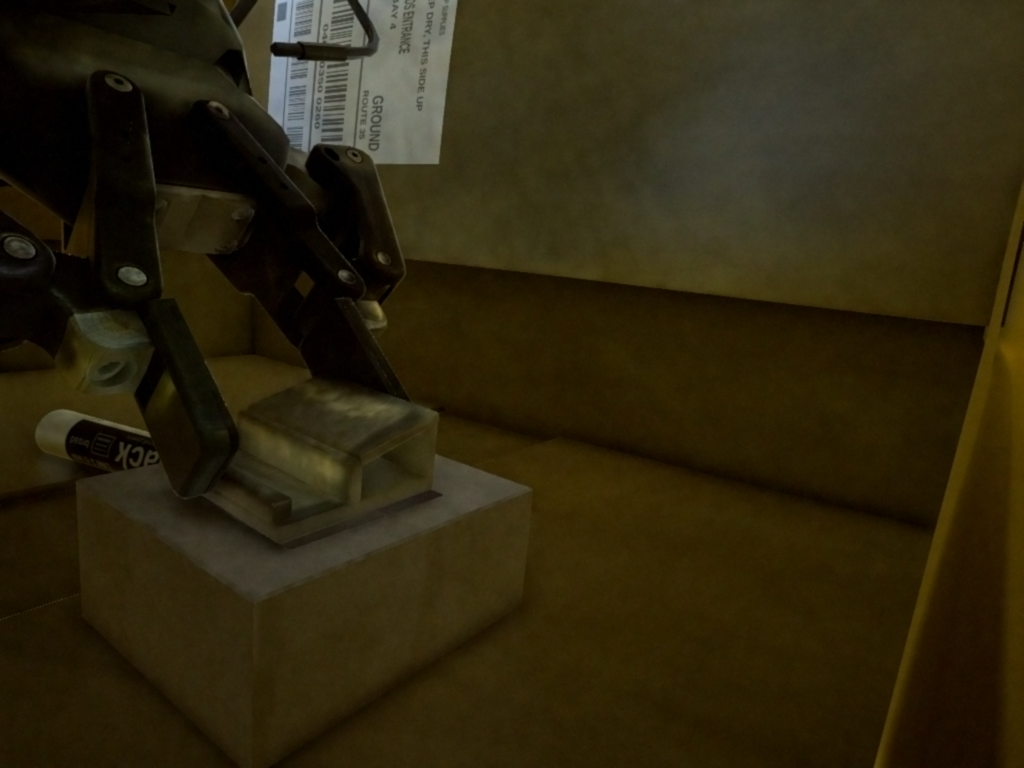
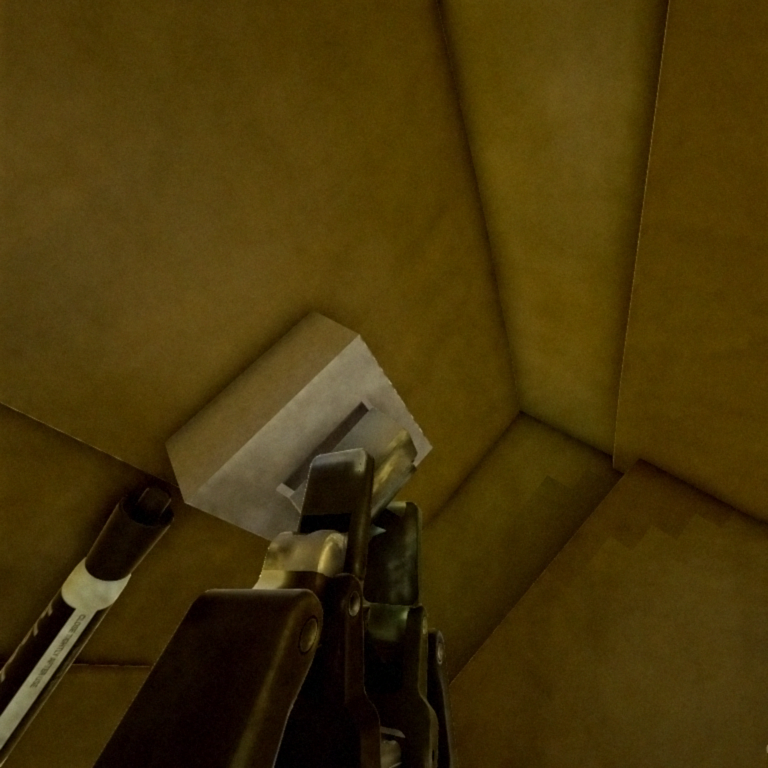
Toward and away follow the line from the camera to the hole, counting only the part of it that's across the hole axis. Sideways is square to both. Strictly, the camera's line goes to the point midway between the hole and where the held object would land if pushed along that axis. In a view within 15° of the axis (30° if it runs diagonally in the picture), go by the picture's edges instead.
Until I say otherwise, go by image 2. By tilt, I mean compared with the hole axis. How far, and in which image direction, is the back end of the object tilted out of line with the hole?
2° to the right

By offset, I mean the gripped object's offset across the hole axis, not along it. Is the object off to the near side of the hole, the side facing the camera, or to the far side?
far
